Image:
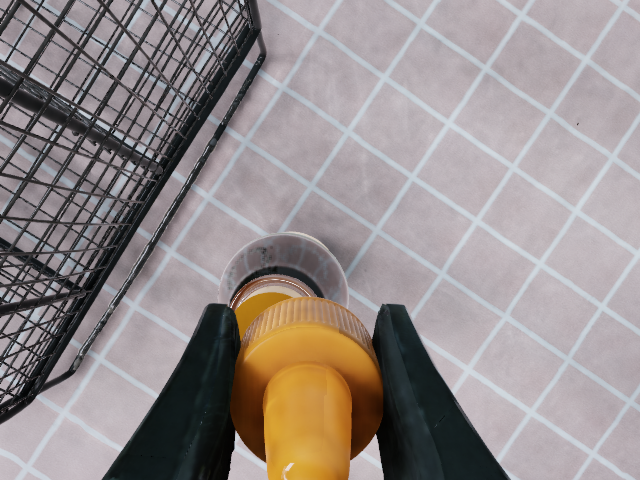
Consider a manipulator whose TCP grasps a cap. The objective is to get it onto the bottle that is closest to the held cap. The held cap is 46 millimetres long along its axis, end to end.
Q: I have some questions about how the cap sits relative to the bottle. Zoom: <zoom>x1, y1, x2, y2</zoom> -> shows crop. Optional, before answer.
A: <zoom>170, 210, 440, 480</zoom>
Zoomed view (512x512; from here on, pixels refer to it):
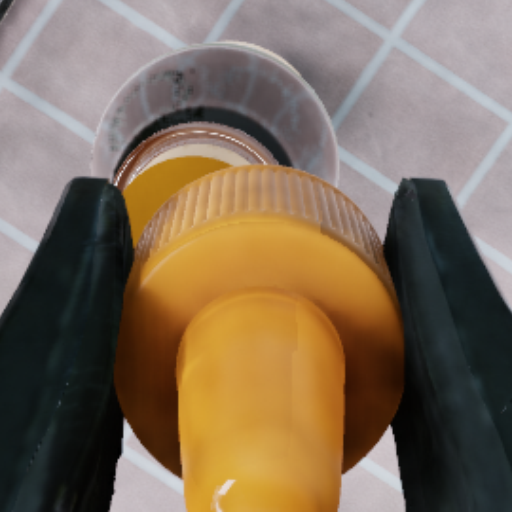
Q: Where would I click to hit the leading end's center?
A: (259, 291)
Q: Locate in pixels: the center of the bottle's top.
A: (192, 240)
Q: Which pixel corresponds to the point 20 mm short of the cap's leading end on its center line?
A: (259, 365)
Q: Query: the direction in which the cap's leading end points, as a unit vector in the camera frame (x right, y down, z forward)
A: [-0.03, -0.11, 0.99]
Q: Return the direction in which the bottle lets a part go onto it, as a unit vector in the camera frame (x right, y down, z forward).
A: [-0.02, -0.03, 1.00]
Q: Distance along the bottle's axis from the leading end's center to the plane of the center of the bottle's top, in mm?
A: Hard to tell when looking along the axis: about 17 to 31 mm. A look from the side would help.
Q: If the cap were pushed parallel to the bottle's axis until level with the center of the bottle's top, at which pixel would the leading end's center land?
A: (260, 241)
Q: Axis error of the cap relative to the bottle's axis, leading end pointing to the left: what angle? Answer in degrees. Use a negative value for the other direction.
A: 0
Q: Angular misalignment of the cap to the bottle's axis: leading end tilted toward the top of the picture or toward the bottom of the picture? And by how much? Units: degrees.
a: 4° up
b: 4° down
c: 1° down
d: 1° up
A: a
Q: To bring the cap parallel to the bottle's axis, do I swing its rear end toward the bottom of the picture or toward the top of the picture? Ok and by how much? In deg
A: 4° up
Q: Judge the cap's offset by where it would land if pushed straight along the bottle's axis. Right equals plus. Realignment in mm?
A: -10.2 mm
